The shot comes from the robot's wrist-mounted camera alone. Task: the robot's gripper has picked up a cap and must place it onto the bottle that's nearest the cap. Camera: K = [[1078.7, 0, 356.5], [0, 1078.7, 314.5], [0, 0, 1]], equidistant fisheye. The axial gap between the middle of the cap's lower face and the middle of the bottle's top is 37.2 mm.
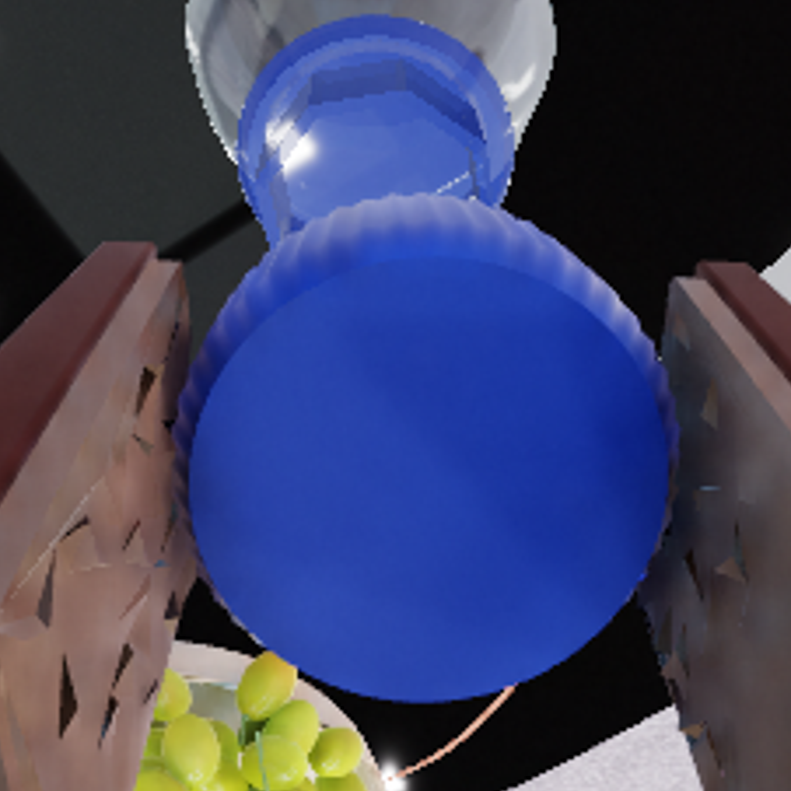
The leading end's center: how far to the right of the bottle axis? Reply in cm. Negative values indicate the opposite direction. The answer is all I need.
0.23
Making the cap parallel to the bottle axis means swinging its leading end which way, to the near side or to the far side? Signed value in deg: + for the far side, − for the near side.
-15
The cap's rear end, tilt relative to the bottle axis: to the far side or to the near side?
near side
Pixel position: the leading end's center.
[417, 410]
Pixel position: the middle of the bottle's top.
[377, 207]
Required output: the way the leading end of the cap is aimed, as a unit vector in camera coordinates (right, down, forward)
[0.01, -0.22, 0.98]
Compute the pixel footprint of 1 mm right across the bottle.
10.0
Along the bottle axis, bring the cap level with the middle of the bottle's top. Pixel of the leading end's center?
[400, 207]
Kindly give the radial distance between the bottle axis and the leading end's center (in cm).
0.23 cm
